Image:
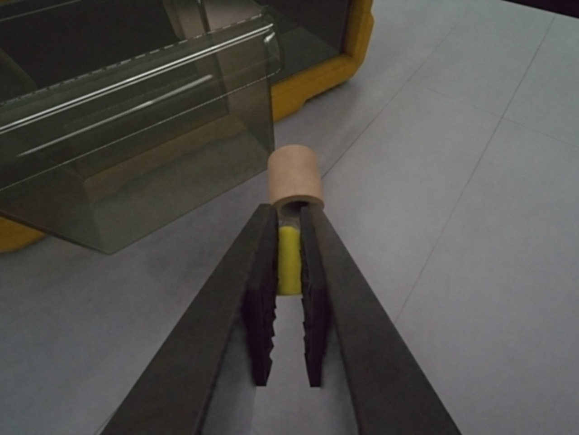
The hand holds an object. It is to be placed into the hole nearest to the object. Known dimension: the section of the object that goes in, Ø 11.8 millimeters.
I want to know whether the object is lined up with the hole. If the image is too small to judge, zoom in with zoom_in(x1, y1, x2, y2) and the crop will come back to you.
zoom_in(230, 190, 380, 340)
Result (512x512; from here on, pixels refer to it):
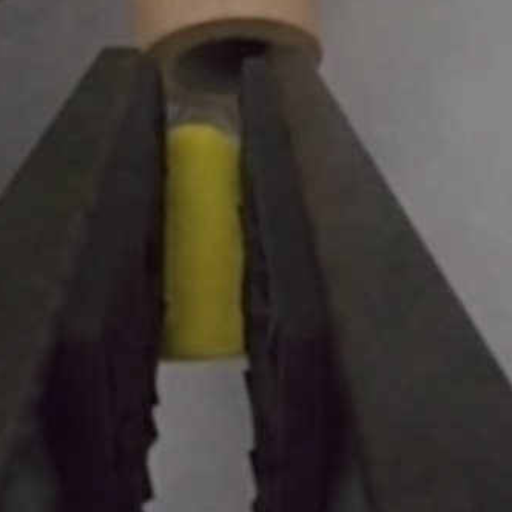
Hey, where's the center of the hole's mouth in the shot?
(230, 67)
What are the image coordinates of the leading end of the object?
(191, 127)
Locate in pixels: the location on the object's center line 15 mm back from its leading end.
(202, 265)
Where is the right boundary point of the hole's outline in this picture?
(286, 62)
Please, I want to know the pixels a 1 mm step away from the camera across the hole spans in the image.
4.3
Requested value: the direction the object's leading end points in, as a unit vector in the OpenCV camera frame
[-0.08, -0.93, 0.35]
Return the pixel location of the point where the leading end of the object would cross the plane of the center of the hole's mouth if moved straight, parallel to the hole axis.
(187, 75)
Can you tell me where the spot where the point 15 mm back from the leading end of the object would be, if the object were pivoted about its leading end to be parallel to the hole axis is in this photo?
(200, 262)
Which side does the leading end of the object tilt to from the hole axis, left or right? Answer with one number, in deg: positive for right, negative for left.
0
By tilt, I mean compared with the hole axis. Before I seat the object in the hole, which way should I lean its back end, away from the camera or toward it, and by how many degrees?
Toward the camera, by 7 degrees.
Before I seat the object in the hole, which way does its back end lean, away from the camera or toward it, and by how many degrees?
Away from the camera, by 7 degrees.
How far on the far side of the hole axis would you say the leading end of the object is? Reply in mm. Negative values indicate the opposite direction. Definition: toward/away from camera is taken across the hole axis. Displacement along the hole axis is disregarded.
1.0
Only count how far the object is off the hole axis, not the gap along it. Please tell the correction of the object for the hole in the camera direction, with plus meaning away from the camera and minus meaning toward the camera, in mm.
-1.0 mm
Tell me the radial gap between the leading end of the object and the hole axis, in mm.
5.0
